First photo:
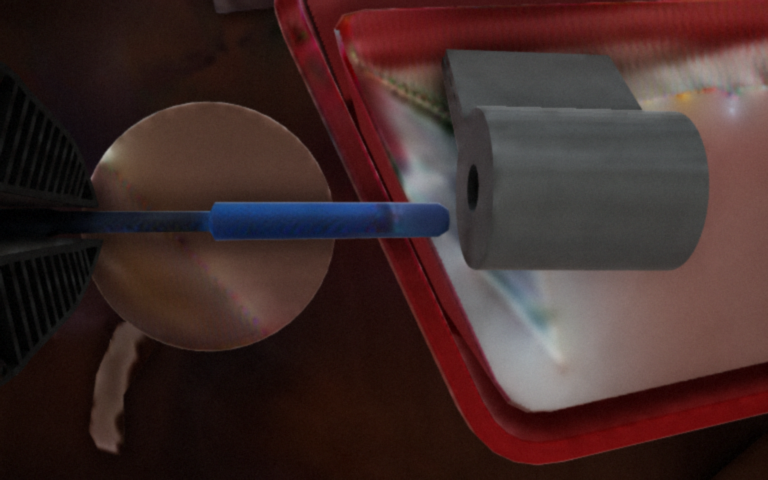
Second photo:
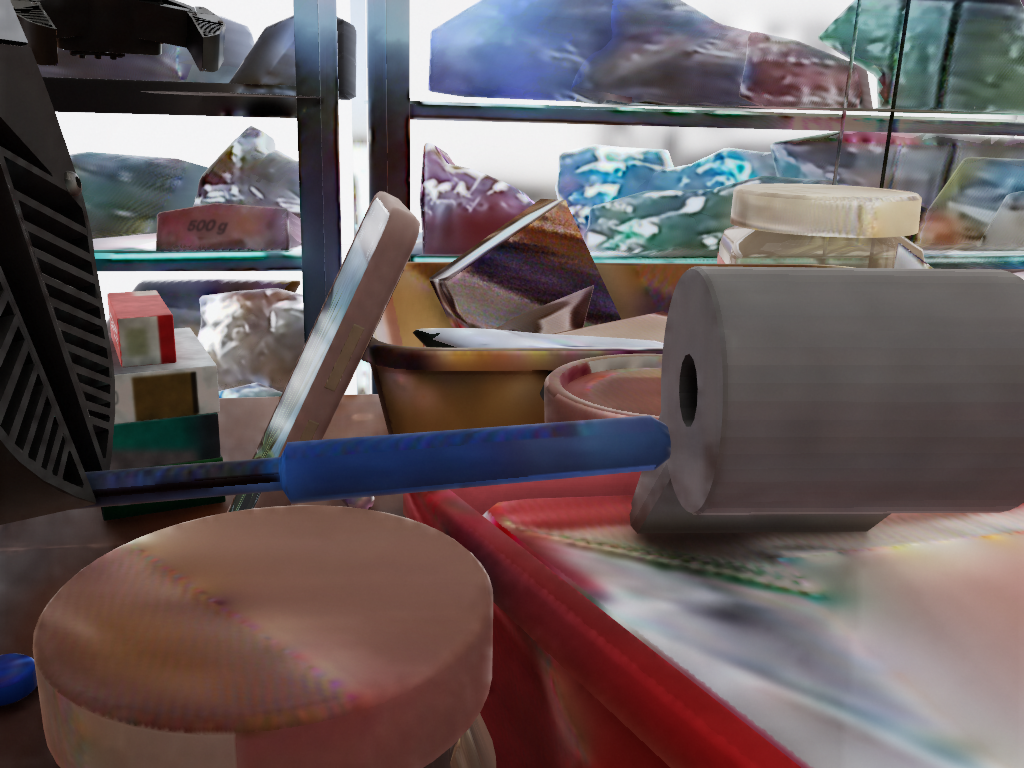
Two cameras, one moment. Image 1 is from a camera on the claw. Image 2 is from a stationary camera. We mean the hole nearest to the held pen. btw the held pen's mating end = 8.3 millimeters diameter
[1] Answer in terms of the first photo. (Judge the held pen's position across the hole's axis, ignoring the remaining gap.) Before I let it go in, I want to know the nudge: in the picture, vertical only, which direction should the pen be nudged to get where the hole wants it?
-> Up

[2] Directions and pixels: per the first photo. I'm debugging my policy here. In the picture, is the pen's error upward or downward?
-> Downward

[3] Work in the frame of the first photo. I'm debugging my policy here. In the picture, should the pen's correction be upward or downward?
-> Upward

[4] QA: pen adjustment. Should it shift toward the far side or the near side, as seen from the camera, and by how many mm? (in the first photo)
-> Near side, 5.3 mm

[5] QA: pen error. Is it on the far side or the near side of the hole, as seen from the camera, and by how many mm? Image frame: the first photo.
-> Far side, 5.3 mm

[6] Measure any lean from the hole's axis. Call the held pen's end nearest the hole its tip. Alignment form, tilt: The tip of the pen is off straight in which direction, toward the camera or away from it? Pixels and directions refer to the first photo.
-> The tip is off straight by 4.5° toward the camera.
